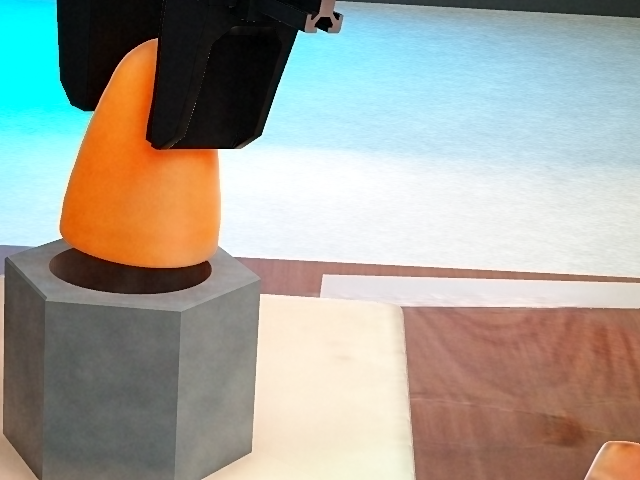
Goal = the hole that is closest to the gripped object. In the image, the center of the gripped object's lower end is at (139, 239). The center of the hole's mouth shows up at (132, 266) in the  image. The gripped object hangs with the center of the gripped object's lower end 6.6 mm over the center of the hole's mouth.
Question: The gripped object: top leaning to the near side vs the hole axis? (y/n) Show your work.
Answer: If it were straight, the gripped object would be seen about 72° from end-on
It's seen about 70° from end-on
Its top leans 72 - 70 = 2° to the near side, so its bottom points to the far side
Answer: yes
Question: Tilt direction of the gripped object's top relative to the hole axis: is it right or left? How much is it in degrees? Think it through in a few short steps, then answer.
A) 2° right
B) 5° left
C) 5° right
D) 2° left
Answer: Bottom at (139, 239)
20 mm back along its center line: (150, 156)
If it were straight, that would be at (142, 154)
The difference has a component of 8.1 px right
At about 4.51 px/mm, that's 8.1 / 4.51 = 1.8 mm
Its top leans asin(1.8 / 20) = 5° that way, so its bottom points left
Answer: C
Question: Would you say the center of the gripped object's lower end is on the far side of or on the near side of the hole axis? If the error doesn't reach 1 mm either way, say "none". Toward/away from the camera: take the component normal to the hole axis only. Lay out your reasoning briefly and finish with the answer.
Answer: Bottom at (139, 239), hole at (132, 266)
Gap along the axis ≈ 6.6 mm
Pushed straight in, it lands at (138, 267)
Its miss has a component of 0.6 px to the near side
Scale that way ≈ 1.42 px/mm
Offset = 0.6 / 1.42 = 0.4 mm
Answer: none
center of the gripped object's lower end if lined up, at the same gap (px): (133, 238)
